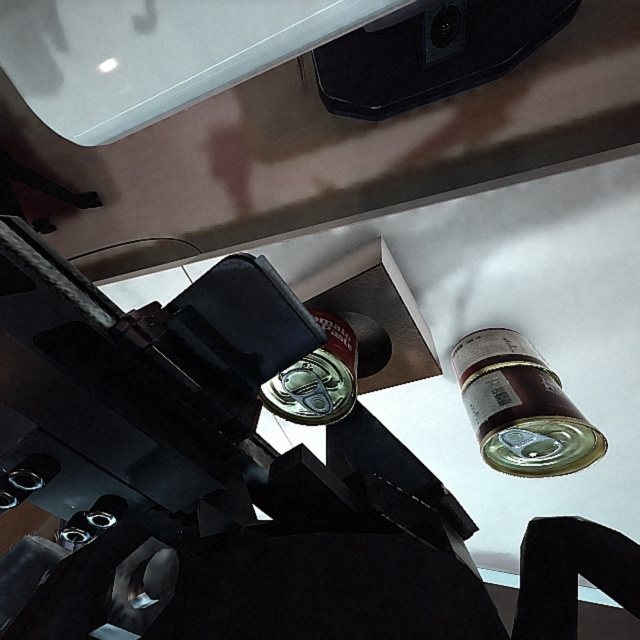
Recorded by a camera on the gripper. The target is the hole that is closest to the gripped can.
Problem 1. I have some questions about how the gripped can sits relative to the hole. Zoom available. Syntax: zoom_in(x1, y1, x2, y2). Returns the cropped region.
zoom_in(210, 170, 440, 400)
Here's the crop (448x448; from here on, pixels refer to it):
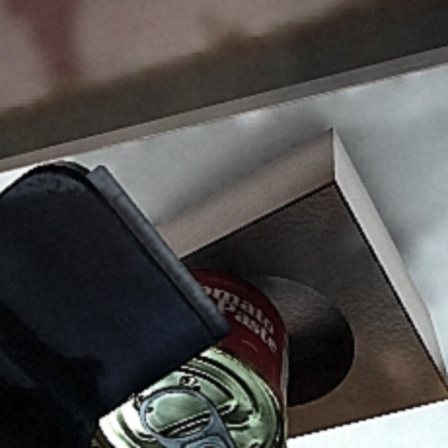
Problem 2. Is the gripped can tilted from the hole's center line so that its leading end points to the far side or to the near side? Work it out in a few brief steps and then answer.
Leading end at (206, 339)
30 mm back along its center line: (185, 403)
If it were straight, that would be at (183, 412)
The difference has a component of 8.2 px to the near side
At about 2.41 px/mm, that's 8.2 / 2.41 = 3.4 mm
Its back end leans asin(3.4 / 30) = 7° that way, so its leading end points to the far side
=> far side
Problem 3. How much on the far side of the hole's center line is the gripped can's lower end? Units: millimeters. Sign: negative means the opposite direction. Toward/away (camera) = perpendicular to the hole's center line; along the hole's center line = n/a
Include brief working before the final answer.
Leading end at (206, 339), hole at (264, 348)
Gap along the axis ≈ 3.9 mm
Pushed straight in, it lands at (208, 331)
Its miss has a component of 3.1 px to the near side
Scale that way ≈ 2.28 px/mm
Offset = 3.1 / 2.28 = 1.4 mm
=> -1.4
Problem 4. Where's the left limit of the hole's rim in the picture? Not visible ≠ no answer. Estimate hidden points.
(179, 328)
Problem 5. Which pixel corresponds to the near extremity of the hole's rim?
(284, 278)
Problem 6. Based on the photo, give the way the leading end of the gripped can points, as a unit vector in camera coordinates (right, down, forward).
[0.17, -0.48, 0.86]
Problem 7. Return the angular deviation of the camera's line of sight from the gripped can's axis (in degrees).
37
